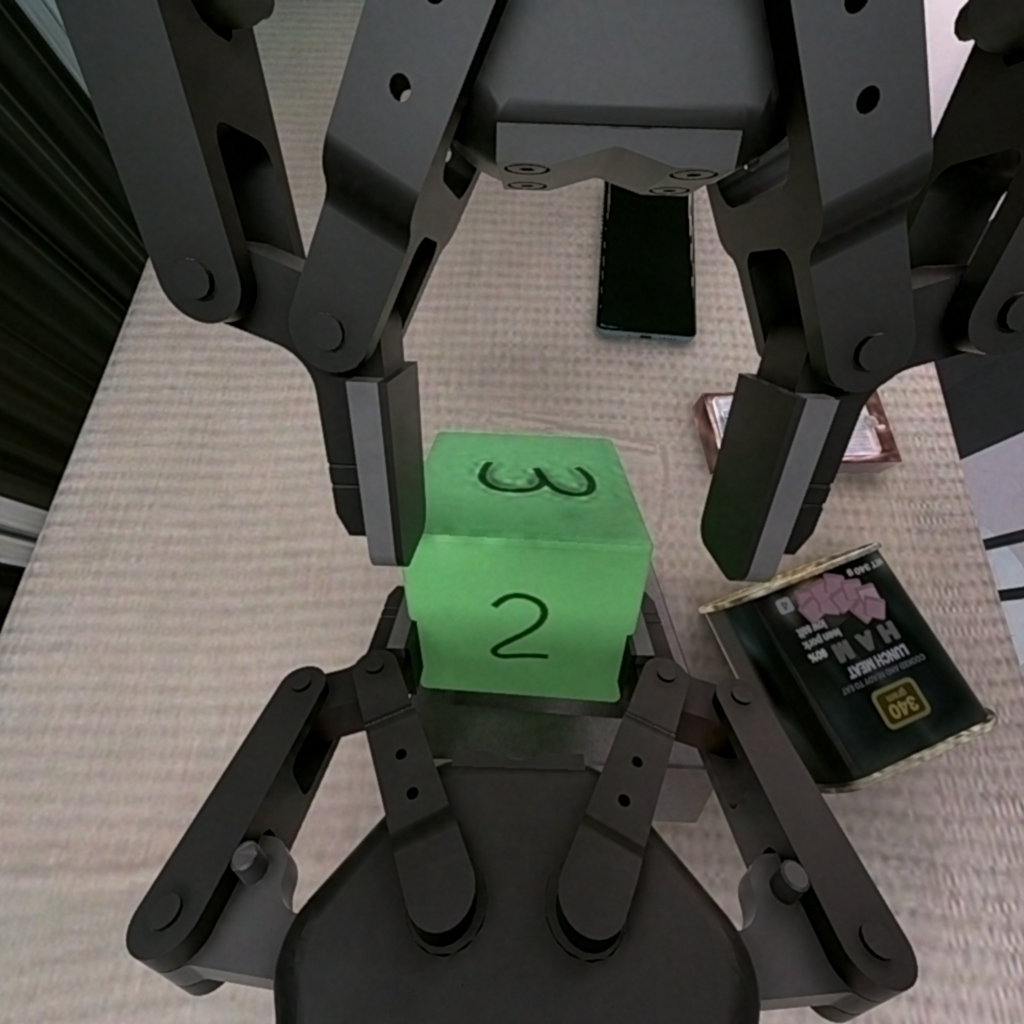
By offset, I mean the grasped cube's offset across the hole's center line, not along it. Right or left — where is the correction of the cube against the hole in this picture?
Right

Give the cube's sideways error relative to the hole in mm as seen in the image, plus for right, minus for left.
-8.2 mm

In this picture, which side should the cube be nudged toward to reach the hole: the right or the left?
It should be nudged toward the right.

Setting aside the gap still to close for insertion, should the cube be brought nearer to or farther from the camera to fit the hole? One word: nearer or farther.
farther
